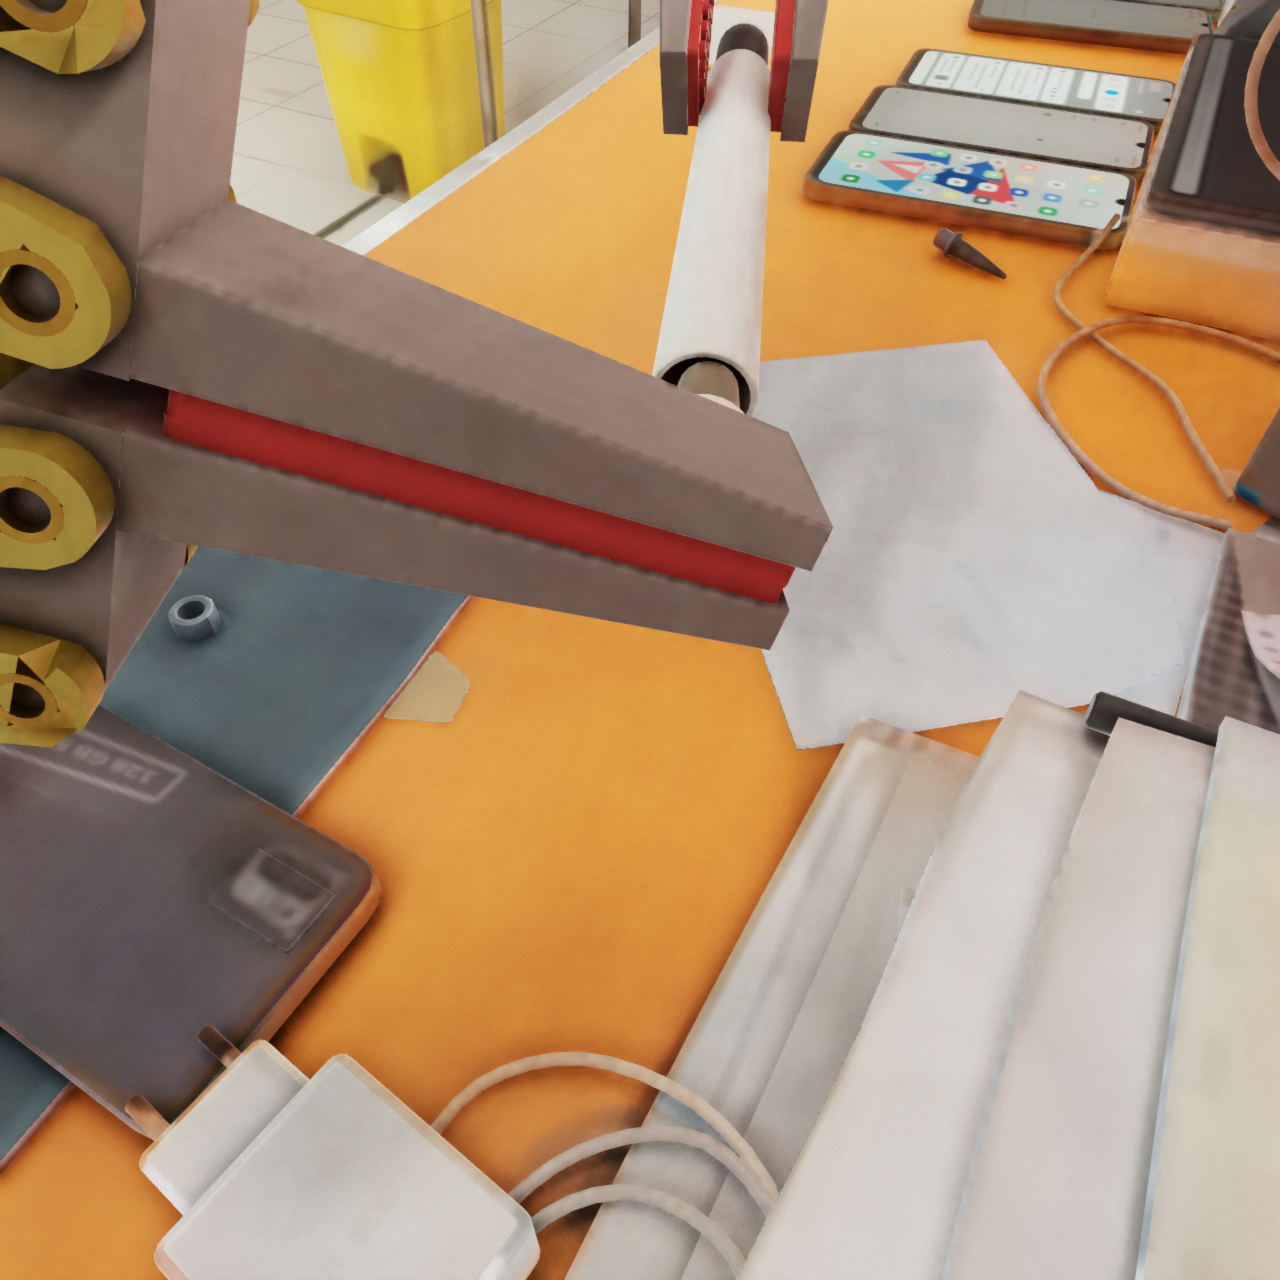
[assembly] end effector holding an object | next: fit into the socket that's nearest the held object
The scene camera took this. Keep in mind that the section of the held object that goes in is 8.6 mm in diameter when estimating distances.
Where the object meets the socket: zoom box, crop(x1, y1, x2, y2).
crop(620, 270, 810, 460)
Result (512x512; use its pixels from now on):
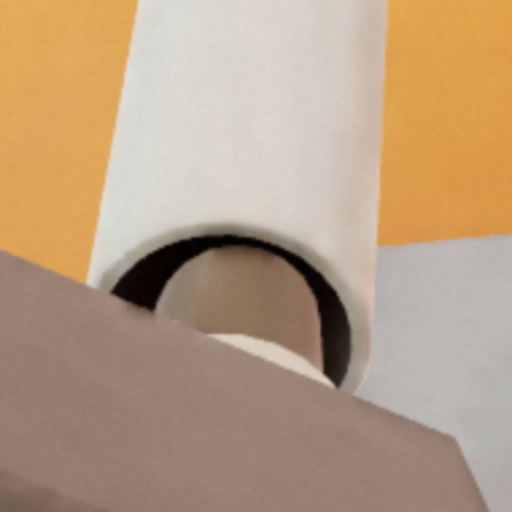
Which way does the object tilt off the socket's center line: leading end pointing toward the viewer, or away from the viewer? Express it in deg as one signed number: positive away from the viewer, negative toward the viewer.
16
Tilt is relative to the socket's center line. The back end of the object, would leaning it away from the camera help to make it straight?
Yes
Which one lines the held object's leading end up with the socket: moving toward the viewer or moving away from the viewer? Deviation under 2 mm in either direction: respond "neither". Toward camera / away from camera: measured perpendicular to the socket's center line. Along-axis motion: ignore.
away
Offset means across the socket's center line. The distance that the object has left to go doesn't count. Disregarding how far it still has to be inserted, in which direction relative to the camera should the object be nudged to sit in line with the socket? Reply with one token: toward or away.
away
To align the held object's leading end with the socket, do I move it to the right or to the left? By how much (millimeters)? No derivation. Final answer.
left, 0.5 mm
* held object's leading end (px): (237, 323)
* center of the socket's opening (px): (224, 346)
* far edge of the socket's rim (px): (212, 448)
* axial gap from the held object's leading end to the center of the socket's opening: 2.6 mm
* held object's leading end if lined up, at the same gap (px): (220, 376)
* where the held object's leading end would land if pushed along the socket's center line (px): (240, 293)
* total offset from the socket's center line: 3.3 mm
